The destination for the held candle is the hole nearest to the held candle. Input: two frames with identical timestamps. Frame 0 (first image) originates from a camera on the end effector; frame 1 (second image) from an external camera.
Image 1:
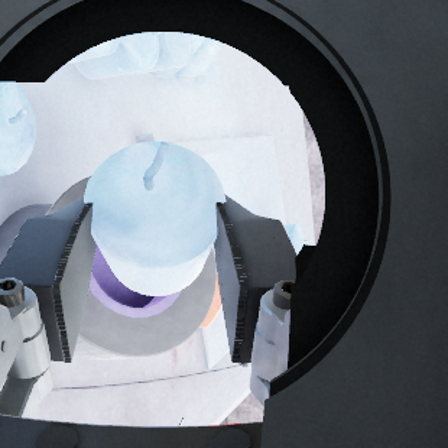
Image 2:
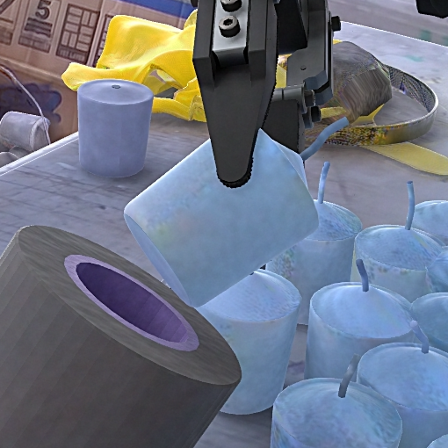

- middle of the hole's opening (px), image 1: (135, 260)
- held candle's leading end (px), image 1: (156, 251)
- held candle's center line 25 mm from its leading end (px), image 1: (155, 222)
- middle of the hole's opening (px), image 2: (132, 301)
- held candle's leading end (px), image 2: (157, 260)
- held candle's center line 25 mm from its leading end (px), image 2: (232, 206)
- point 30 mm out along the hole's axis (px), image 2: (194, 210)
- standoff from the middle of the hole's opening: 13.6 mm
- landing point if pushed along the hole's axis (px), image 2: (129, 301)
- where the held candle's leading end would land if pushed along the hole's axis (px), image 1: (139, 259)

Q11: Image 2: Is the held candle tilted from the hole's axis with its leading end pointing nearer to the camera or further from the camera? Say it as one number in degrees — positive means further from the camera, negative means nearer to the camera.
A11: -21

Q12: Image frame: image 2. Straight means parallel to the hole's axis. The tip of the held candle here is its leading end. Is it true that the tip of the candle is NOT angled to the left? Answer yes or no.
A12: no

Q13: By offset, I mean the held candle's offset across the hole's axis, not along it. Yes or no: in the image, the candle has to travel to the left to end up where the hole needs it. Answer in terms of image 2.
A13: No
